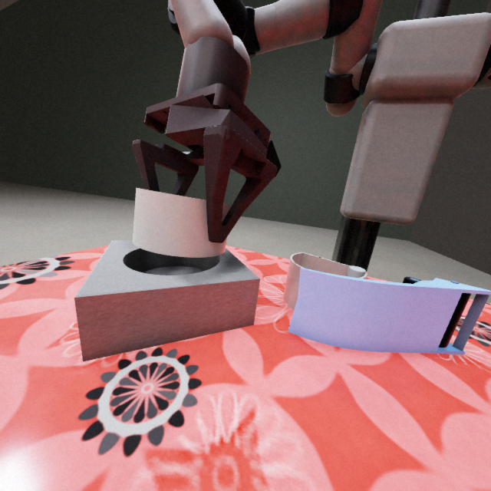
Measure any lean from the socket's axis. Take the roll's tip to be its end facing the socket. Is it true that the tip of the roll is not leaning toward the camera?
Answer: No
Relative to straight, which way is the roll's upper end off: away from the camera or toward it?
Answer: Its upper end is off away from the camera.
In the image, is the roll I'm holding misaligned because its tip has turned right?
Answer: No
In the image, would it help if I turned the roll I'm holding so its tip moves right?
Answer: Yes
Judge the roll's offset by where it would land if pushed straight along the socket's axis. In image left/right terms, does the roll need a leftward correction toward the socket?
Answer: Yes
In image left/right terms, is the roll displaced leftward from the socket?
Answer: No
